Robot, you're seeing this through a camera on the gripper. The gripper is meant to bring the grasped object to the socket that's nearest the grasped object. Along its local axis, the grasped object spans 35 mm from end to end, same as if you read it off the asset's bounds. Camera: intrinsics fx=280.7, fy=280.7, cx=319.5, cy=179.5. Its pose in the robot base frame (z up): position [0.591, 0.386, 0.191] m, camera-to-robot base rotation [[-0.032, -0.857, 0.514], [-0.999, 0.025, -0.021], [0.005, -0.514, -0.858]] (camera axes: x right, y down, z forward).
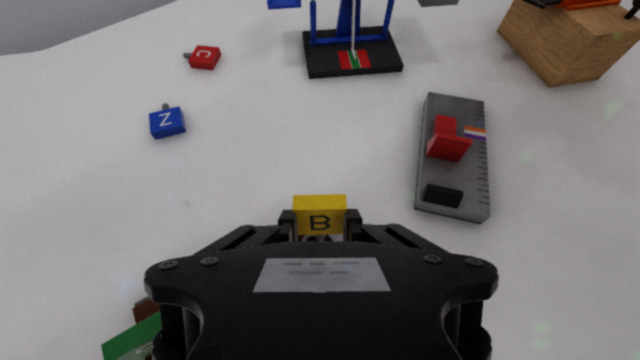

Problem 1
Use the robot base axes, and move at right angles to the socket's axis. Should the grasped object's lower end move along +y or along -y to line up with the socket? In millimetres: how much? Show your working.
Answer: Move right ≈ -4.4 mm, along [-0.01, -1.00, 0.00]
Move farther from the camera ≈ -0.3 mm, along [1.00, -0.01, 0.00]
y: -4.4 × -1.0 + -0.3 × -0.01 = 4.4 mm
Final answer: 4.4 mm +y
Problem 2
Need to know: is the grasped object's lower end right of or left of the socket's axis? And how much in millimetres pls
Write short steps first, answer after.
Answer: Lower end at x=320, y=237, socket at x=313, y=243
Gap along the axis ≈ 9.3 mm
Pushed straight in, it lands at x=320, y=242
Its miss has a component of 7.3 px right
Scale that way ≈ 1.65 px/mm
Offset = 7.3 / 1.65 = 4.4 mm
Final answer: 4.4 mm right
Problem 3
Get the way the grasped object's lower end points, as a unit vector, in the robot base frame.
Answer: [-0.17, -0.01, -0.99]
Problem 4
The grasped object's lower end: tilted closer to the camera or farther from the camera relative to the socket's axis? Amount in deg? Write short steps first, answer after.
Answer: If it were straight, the grasped object would be seen about 19° from end-on
It's seen about 29° from end-on
Its back end leans 29 - 19 = 10° farther from the camera, so its lower end points closer to the camera
Final answer: 10° closer
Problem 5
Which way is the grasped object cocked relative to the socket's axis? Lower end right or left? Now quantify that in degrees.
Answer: 1° right
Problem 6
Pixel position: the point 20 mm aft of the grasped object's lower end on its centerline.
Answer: x=319, y=218
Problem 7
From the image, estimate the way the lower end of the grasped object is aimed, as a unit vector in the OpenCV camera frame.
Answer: [0.01, 0.65, 0.76]
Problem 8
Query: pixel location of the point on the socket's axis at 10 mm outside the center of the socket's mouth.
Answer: x=312, y=237
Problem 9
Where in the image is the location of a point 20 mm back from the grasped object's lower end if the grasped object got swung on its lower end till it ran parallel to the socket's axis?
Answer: x=320, y=224
